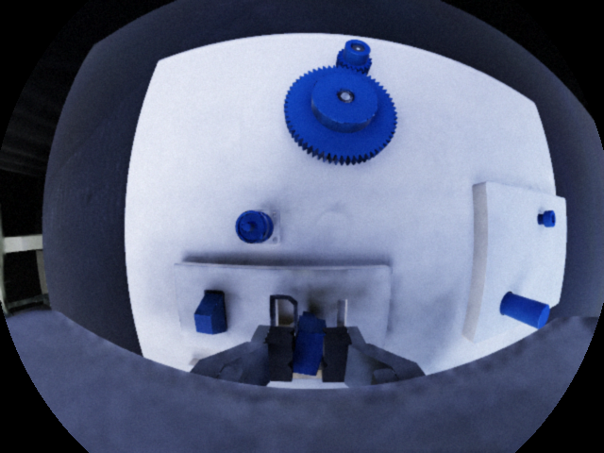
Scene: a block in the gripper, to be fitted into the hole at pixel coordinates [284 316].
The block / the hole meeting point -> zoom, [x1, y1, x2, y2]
[260, 270, 380, 390]
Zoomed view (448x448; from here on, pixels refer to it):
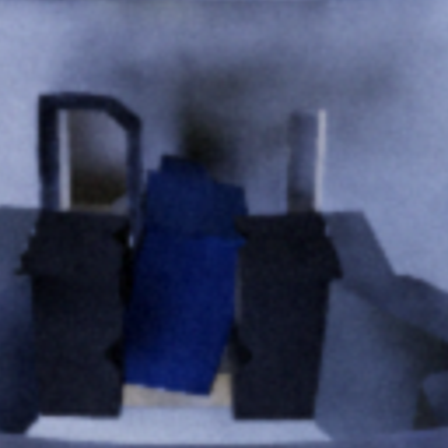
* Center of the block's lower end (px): [178, 217]
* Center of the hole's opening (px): [93, 174]
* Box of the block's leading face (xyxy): [137, 155, 217, 272]
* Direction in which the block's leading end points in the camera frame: [0.03, 0.03, 1.00]
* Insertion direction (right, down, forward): [0.02, 0.01, 1.00]
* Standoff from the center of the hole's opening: 2.0 mm
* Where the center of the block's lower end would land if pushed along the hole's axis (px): [178, 210]
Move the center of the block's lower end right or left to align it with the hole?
Left
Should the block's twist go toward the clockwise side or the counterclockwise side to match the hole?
counterclockwise
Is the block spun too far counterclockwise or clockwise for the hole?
Clockwise
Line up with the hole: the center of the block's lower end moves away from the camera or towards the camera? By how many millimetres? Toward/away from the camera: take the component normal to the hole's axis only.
Towards, 4.1 mm
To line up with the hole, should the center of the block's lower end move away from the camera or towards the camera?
Towards
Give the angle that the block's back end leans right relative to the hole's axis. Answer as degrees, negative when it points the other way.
-1
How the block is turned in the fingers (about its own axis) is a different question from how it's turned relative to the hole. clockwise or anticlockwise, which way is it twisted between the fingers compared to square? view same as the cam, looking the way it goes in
clockwise
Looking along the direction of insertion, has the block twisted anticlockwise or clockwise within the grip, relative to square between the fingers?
clockwise
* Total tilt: 1°
